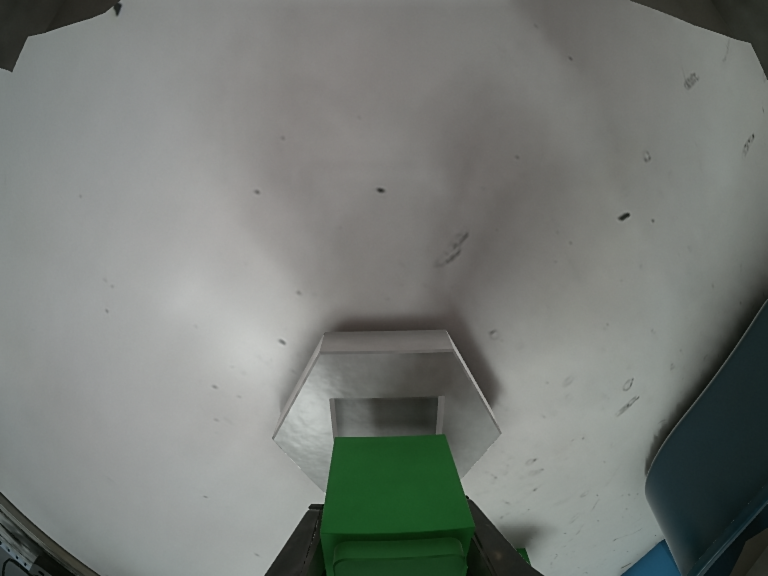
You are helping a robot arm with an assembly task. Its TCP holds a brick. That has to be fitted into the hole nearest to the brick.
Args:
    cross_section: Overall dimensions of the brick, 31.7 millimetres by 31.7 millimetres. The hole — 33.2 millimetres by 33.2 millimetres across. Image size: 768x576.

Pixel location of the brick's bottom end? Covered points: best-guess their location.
[390, 478]
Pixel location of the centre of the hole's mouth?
[387, 441]
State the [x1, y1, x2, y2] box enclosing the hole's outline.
[329, 395, 445, 478]
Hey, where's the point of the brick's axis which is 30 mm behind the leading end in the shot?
[395, 551]
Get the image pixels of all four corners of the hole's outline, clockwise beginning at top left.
[329, 398], [445, 395], [437, 475], [337, 478]
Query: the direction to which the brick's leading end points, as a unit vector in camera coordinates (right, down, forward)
[-0.03, -0.18, 0.98]
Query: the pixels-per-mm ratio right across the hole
3.3
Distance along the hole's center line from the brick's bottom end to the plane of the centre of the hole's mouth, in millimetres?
8 mm
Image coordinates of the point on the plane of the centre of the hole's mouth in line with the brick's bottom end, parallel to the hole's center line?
[389, 461]
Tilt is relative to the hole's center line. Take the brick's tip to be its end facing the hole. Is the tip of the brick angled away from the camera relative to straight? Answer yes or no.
yes
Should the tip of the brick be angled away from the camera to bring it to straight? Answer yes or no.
no
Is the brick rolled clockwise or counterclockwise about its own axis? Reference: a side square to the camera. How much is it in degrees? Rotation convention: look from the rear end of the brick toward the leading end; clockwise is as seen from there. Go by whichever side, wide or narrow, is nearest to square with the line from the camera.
clockwise, 3.0°
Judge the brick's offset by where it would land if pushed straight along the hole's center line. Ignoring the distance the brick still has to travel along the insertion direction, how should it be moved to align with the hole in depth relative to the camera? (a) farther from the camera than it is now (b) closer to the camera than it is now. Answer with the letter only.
b
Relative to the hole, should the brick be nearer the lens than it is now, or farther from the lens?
Nearer
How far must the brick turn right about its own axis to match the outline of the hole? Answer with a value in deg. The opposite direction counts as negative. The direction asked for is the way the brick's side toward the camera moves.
-0.4
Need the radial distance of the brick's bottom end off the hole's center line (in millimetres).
8 mm
